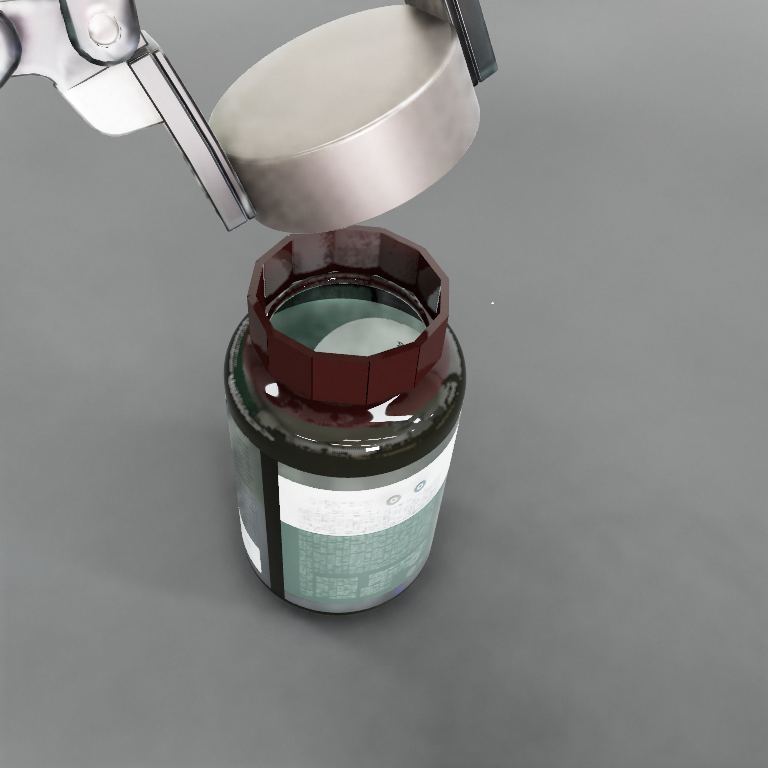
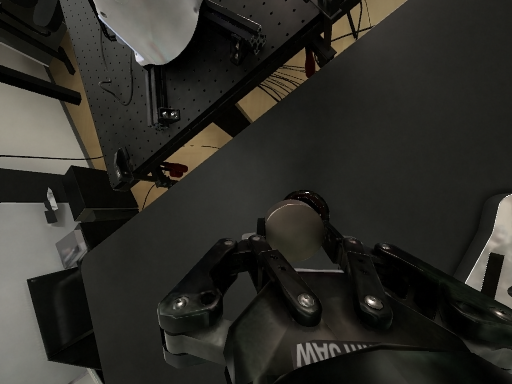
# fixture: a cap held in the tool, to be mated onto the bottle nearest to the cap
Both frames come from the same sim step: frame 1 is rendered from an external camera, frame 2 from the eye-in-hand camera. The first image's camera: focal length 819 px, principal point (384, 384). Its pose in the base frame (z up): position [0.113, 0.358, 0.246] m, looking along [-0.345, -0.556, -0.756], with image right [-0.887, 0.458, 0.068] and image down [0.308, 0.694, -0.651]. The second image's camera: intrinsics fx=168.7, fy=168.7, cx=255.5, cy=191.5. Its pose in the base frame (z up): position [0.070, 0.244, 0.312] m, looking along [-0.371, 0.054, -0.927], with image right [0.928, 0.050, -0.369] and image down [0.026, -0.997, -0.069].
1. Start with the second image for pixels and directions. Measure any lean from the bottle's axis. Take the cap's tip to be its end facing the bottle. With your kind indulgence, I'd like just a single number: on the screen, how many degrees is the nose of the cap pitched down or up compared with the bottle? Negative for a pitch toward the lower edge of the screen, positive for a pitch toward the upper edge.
+15°
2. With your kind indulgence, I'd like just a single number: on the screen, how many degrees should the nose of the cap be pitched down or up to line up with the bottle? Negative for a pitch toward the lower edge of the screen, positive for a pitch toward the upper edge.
-15°
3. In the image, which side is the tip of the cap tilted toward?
Left
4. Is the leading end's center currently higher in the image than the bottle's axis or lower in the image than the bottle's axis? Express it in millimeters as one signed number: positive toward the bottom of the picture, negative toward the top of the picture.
+9.0
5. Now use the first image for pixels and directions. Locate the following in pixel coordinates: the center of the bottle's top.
(350, 287)
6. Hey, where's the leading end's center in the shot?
(359, 151)
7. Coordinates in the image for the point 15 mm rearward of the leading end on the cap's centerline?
(331, 89)
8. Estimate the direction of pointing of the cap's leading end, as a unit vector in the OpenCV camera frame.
[0.35, 0.64, 0.68]
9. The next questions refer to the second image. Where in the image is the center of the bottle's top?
(300, 215)
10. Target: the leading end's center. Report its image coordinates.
(290, 226)
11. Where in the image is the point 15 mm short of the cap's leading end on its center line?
(293, 232)
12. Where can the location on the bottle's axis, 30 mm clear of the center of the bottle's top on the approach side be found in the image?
(296, 217)
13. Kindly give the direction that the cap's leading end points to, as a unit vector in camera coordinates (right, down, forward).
[0.02, -0.18, 0.98]
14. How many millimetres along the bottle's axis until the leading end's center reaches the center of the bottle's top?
30.1 mm
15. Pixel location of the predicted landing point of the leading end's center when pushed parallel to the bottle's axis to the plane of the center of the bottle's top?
(295, 223)
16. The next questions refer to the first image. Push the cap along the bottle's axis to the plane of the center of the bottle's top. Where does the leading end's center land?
(353, 257)
